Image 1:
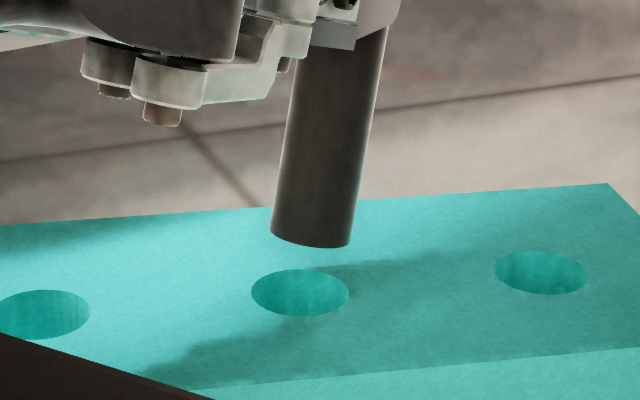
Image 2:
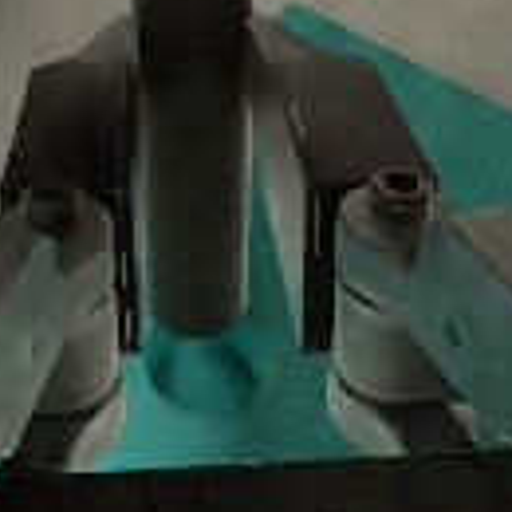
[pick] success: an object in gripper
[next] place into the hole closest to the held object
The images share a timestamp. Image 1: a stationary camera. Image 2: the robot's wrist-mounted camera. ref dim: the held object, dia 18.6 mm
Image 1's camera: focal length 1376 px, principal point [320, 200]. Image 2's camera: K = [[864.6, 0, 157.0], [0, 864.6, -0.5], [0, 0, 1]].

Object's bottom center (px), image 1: [309, 235]
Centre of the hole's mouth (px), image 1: [300, 292]
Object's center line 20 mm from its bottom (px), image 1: [324, 150]
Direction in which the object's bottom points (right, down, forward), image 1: [-0.16, 0.95, 0.25]
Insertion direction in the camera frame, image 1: [-0.03, 0.91, 0.42]
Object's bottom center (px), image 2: [195, 298]
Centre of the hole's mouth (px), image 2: [201, 354]
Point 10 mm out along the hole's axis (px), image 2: [201, 327]
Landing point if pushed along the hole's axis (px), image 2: [196, 333]
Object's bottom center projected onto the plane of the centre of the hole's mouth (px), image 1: [308, 283]
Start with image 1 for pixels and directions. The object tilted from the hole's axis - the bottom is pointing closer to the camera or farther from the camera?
Closer
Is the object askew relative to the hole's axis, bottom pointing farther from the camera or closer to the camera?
Closer
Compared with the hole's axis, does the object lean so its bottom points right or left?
Left
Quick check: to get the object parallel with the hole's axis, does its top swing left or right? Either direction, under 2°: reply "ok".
Left
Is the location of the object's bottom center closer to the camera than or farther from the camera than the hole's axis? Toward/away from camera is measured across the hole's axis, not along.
Farther
